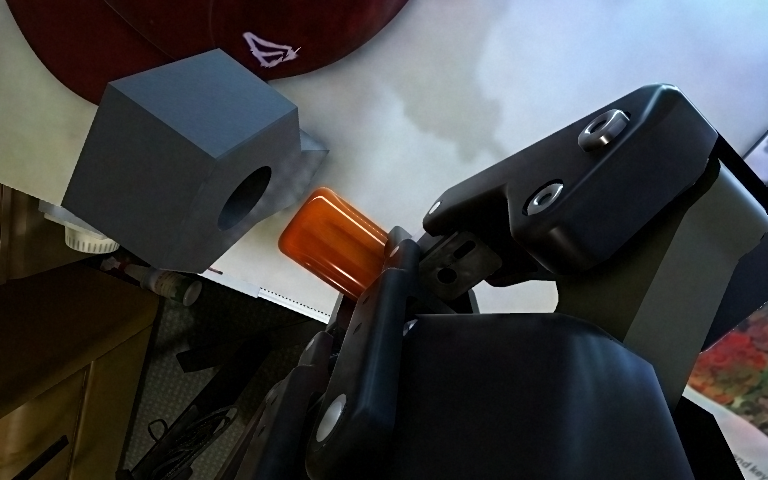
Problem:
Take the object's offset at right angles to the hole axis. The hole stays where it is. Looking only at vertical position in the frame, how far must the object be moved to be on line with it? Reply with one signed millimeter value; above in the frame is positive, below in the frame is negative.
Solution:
-6.6 mm
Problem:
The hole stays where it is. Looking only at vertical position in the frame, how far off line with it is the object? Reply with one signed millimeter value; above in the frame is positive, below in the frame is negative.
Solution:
+6.6 mm
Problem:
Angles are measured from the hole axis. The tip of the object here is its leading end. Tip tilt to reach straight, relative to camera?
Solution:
7.1° away from the camera.
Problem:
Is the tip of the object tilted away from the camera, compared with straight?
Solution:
No
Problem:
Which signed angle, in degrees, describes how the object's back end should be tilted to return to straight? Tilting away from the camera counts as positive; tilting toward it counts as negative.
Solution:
-7.1°
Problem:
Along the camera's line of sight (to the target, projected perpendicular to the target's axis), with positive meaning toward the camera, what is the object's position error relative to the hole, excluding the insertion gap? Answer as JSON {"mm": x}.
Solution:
{"mm": 9.5}
